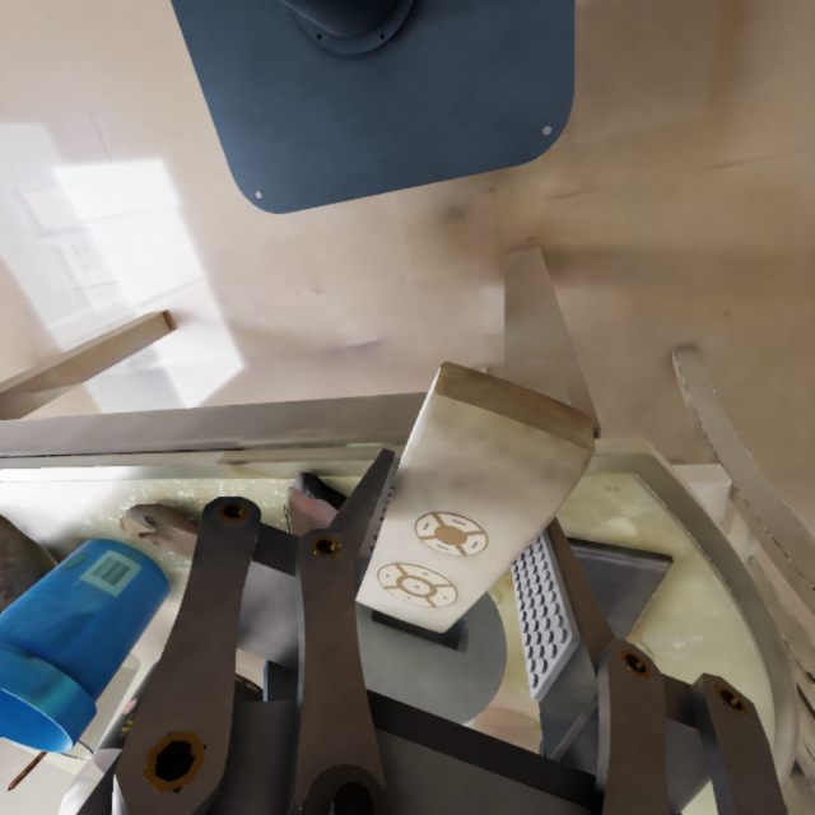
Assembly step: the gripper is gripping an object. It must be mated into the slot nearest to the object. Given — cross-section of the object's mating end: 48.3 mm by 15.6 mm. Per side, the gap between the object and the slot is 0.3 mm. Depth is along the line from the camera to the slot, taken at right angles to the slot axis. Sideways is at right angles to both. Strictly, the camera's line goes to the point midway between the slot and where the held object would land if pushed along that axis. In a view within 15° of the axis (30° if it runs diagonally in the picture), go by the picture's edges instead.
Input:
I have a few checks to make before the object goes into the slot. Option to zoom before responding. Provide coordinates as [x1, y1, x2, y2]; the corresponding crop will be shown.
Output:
[220, 250, 640, 670]
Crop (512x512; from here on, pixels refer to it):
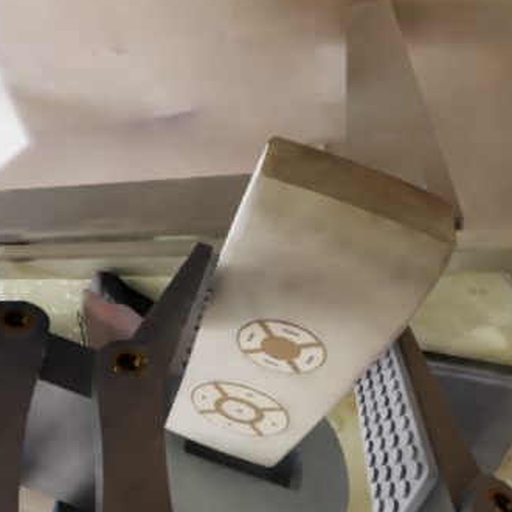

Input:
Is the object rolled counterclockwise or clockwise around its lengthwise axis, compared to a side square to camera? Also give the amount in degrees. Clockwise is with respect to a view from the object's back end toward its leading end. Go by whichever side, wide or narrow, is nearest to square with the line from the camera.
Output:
counterclockwise, 16°

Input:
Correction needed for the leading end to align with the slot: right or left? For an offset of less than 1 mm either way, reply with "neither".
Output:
right

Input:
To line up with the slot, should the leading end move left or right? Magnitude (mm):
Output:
right, 13.0 mm

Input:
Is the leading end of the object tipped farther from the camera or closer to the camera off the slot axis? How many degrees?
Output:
farther, 6°

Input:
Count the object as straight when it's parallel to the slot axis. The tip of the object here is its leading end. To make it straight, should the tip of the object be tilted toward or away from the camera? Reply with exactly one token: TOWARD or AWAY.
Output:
TOWARD

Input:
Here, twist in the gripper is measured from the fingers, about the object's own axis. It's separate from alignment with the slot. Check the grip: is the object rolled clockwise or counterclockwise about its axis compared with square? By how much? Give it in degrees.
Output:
0°

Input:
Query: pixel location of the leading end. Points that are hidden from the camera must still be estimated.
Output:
(217, 432)

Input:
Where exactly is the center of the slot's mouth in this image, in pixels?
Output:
(244, 452)

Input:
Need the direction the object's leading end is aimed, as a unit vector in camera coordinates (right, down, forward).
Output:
[-0.26, 0.71, 0.65]

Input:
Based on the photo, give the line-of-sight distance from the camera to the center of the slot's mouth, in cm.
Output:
23.2 cm

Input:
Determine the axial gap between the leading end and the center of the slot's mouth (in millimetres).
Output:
10.0 mm

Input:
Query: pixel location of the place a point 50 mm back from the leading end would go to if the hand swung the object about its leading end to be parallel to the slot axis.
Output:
(253, 353)

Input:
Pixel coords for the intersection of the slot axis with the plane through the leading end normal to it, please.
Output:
(251, 439)

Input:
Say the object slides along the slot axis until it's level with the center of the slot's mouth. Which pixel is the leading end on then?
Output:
(211, 445)
